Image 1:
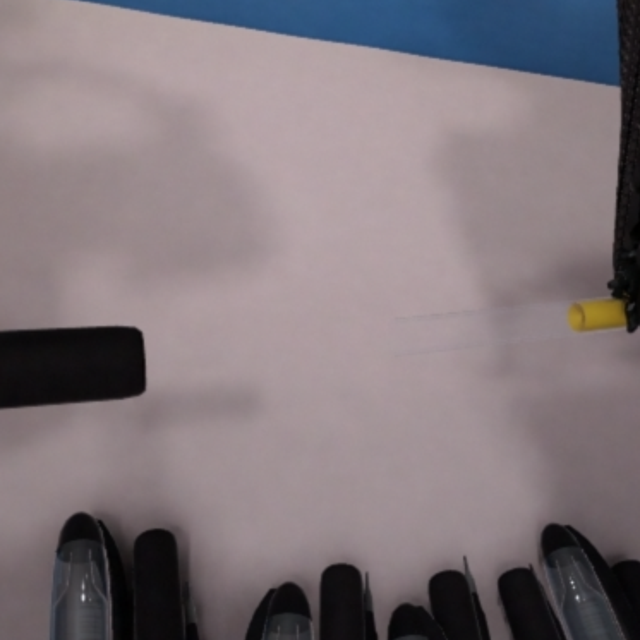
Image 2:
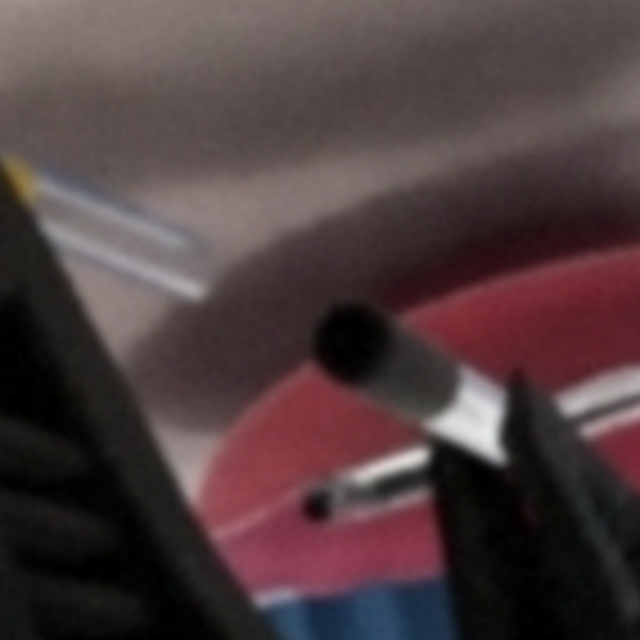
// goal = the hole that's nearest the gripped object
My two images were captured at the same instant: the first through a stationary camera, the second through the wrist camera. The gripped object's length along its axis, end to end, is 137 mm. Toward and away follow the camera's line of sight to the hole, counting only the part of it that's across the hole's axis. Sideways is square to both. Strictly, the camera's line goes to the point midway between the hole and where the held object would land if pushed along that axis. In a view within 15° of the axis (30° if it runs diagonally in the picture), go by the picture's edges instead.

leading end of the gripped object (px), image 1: (394, 337)
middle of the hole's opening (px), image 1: (142, 361)
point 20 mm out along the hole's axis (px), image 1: (291, 355)
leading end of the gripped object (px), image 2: (192, 268)
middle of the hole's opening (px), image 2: (347, 340)
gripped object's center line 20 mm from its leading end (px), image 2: (81, 221)
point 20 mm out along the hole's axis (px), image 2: (273, 293)
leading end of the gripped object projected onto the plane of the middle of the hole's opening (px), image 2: (339, 356)
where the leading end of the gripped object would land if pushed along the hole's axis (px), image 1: (142, 346)

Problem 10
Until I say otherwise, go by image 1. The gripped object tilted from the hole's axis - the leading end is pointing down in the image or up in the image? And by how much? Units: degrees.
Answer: down, 4°

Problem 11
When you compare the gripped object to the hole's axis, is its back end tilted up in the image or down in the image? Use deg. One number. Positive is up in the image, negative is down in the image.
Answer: 4

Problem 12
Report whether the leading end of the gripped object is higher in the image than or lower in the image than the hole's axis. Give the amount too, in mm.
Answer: higher, 1.9 mm

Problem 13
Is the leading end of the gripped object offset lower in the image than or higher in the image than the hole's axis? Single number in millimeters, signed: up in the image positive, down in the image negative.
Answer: 1.9

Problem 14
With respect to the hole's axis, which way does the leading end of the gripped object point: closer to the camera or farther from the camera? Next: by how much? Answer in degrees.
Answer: farther, 3°

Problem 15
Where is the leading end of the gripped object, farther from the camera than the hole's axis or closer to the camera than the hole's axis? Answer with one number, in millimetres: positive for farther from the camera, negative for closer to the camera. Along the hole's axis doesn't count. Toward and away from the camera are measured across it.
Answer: -0.1
